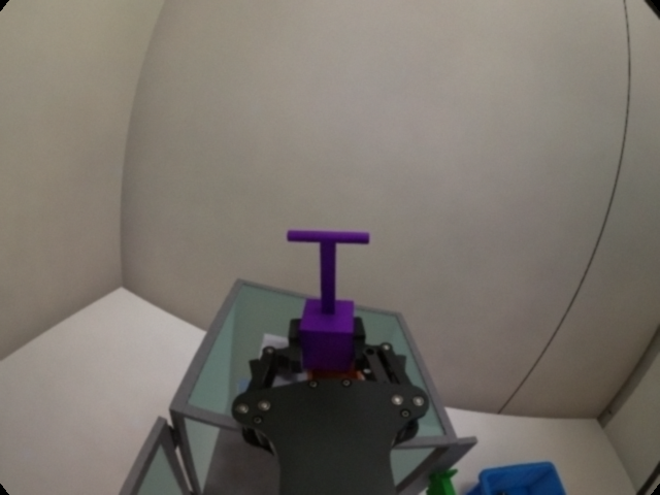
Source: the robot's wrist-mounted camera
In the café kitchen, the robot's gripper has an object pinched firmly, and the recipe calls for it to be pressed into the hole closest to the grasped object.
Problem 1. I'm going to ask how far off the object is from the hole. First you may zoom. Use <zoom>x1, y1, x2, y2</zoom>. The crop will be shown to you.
<zoom>230, 190, 490, 450</zoom>
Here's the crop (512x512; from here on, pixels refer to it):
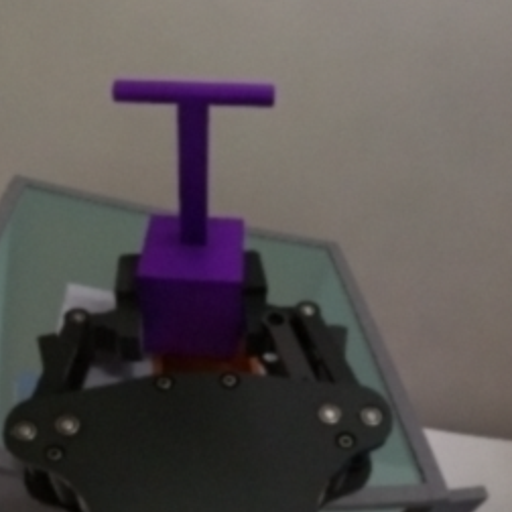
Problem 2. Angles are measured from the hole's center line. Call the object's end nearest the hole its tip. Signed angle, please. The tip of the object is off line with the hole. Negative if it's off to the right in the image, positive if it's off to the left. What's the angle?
-13°
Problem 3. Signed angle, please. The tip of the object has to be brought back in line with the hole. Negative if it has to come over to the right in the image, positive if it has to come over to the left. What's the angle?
13°
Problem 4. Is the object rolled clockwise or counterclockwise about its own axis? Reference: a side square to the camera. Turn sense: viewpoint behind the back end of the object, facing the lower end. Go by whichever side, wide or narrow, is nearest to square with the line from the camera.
Clockwise
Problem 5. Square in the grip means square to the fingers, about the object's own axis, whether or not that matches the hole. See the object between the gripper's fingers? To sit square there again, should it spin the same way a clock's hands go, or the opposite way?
It should spin the opposite way to a clock's hands, by 8°.
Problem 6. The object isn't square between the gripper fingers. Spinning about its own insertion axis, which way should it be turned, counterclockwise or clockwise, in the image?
counterclockwise
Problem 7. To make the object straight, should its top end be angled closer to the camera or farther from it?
It should be angled farther from the camera.
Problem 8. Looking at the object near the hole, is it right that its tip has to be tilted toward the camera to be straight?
Yes
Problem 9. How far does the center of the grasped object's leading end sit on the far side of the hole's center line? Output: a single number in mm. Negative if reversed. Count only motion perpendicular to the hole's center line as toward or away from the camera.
5
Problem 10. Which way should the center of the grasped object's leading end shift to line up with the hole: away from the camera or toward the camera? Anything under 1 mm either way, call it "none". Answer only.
Toward
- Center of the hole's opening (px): (206, 353)
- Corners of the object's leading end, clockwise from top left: (155, 289), (239, 294), (237, 358), (142, 352)
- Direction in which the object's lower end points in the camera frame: [0.00, 0.90, 0.43]
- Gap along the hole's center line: 7 mm
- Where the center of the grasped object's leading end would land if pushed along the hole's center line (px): (188, 336)
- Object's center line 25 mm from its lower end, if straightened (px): (213, 264)
